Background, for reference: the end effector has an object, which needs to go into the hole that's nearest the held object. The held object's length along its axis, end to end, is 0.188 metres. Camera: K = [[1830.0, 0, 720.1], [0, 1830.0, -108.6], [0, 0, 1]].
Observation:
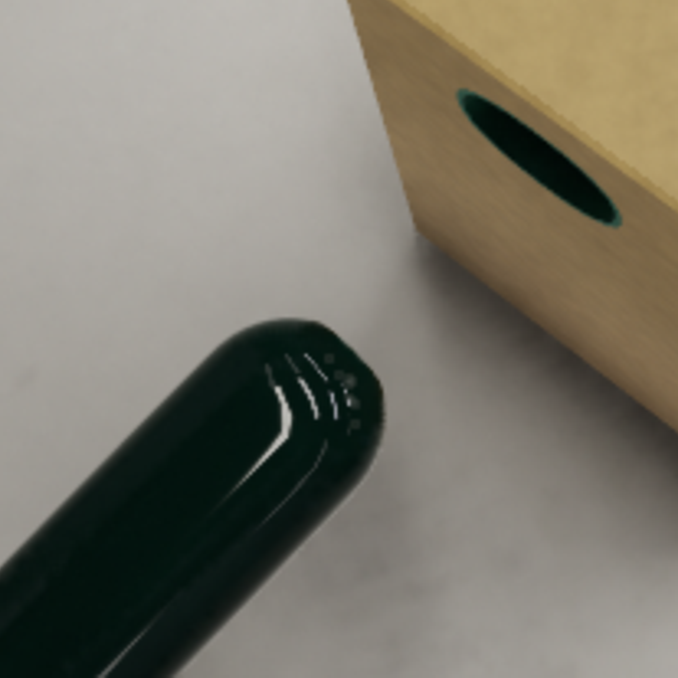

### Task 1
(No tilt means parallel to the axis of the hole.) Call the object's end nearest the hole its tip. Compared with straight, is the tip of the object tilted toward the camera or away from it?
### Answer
The tip is tilted 3° toward the camera.
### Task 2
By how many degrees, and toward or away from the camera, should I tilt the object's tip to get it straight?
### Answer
3 degrees, away from the camera.
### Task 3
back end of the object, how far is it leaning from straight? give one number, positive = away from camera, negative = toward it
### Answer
+3°
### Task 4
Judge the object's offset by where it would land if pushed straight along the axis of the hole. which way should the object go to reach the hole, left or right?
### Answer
right
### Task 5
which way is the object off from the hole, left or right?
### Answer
left
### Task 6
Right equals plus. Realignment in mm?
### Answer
1.4 mm
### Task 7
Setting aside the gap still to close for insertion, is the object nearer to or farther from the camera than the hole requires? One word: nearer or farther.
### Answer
nearer
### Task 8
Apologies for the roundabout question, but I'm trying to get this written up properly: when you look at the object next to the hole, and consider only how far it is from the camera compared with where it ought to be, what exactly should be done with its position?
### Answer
Move it farther from the camera
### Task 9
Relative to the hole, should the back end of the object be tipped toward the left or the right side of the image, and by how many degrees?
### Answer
Toward the right side, 4 degrees
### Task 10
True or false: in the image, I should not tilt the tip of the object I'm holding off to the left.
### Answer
False
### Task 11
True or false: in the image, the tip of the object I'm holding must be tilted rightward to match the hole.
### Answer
False
